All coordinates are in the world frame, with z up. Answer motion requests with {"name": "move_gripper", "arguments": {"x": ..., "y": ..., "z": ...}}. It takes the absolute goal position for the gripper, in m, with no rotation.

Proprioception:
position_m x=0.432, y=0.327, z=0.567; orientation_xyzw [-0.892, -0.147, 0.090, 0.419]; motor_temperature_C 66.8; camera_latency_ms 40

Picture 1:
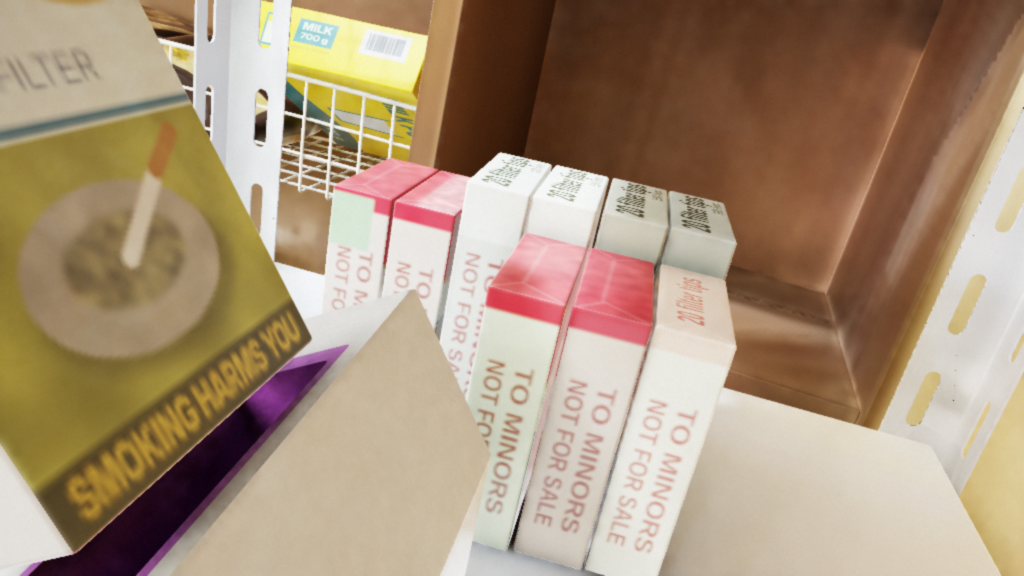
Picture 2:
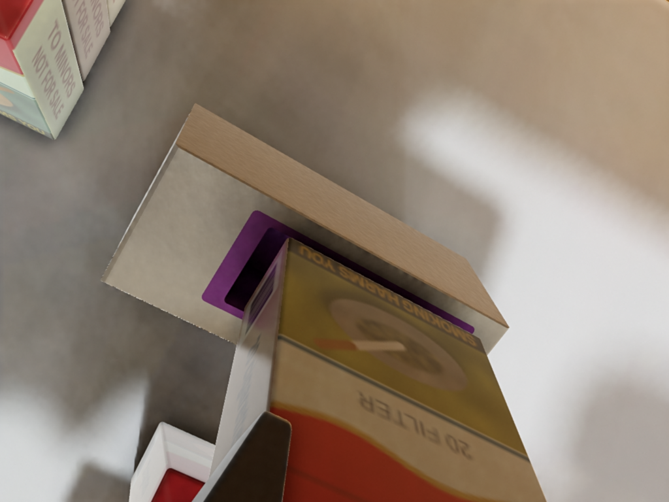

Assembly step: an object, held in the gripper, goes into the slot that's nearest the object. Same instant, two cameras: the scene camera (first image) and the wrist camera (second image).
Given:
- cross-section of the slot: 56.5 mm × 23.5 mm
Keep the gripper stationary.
{"name": "move_gripper", "arguments": {"x": 0.432, "y": 0.327, "z": 0.567}}
